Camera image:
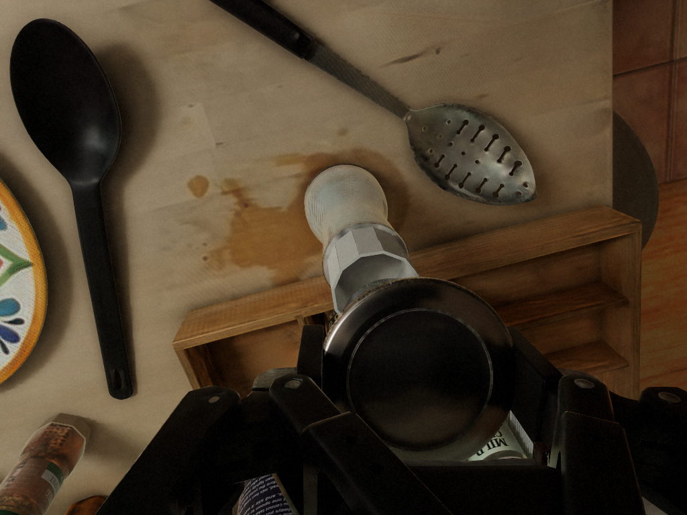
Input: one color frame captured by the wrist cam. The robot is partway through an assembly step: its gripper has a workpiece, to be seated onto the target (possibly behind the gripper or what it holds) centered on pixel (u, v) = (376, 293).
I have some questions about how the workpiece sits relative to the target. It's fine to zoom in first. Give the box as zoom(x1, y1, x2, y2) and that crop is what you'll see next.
zoom(190, 135, 570, 515)
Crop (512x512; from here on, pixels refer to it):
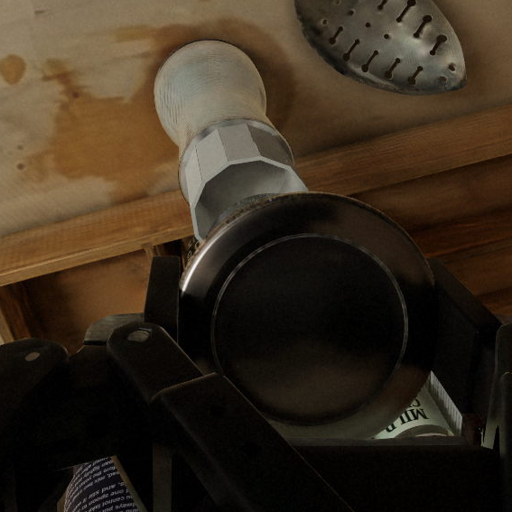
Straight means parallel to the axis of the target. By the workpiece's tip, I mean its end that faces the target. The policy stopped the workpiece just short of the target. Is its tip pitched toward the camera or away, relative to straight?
Its tip is pitched away from the camera.
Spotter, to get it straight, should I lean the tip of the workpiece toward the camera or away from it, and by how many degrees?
Toward the camera, 16.0°
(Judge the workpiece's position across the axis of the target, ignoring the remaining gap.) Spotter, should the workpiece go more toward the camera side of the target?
Yes
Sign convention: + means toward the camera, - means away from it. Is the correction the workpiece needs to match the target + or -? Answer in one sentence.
The correction is +.
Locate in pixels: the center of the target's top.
(251, 213)
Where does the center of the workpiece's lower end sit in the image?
(270, 262)
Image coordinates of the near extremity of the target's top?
(232, 160)
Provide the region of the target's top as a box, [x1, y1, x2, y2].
[191, 156, 310, 265]
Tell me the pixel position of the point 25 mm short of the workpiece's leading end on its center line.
(283, 284)
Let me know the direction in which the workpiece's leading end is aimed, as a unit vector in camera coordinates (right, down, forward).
[-0.04, -0.10, 0.99]
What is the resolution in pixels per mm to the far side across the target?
2.6
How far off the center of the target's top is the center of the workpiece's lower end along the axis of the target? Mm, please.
10.6 mm
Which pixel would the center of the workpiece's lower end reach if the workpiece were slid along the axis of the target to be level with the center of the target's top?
(265, 247)
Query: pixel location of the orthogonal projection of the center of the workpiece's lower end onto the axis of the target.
(256, 227)
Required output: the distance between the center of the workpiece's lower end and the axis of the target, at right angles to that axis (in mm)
14.6
